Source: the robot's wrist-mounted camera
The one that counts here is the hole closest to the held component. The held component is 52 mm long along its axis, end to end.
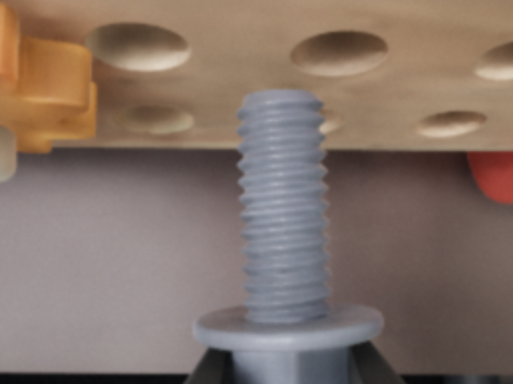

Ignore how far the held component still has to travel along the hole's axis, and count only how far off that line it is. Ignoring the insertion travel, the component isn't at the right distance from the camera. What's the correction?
Bring it closer to the camera.
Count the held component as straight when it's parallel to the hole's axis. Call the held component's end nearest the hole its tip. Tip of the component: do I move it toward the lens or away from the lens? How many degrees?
Away from the lens, 12°
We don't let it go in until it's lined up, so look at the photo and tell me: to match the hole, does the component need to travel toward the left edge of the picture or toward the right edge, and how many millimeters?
Toward the right edge, 10.5 mm
